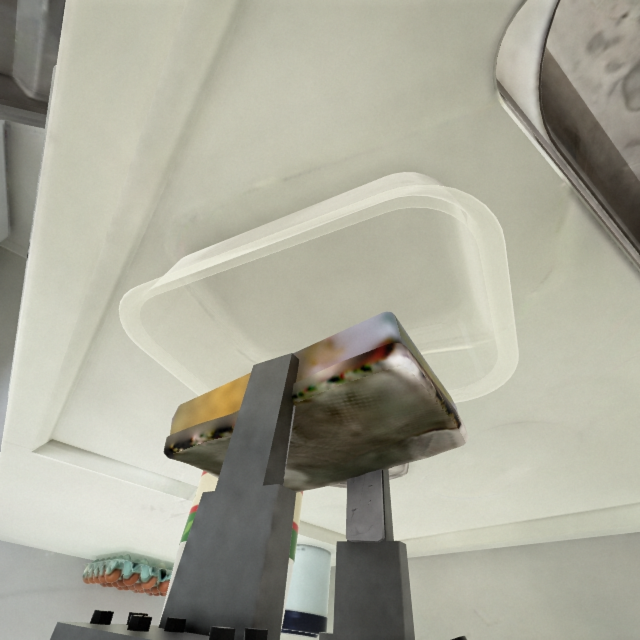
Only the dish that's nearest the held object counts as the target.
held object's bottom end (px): (317, 399)
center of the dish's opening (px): (314, 352)
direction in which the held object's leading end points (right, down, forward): [-0.05, -0.71, 0.70]
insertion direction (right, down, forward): [0.11, -0.71, 0.69]
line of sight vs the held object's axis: 58.7 deg
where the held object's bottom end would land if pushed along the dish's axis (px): (326, 333)
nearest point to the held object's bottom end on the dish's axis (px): (304, 417)

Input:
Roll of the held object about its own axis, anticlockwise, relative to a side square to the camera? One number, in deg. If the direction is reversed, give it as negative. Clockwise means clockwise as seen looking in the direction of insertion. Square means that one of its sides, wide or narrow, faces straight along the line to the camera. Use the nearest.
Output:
29.7

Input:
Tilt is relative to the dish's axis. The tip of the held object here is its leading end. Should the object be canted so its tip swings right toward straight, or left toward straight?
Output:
Right

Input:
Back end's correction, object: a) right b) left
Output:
b

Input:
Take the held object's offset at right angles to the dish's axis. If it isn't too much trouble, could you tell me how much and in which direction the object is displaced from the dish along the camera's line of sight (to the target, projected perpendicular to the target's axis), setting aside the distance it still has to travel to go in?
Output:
15.8 mm toward the camera

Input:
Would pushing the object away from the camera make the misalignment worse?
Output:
No

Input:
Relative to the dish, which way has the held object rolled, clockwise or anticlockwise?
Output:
anticlockwise
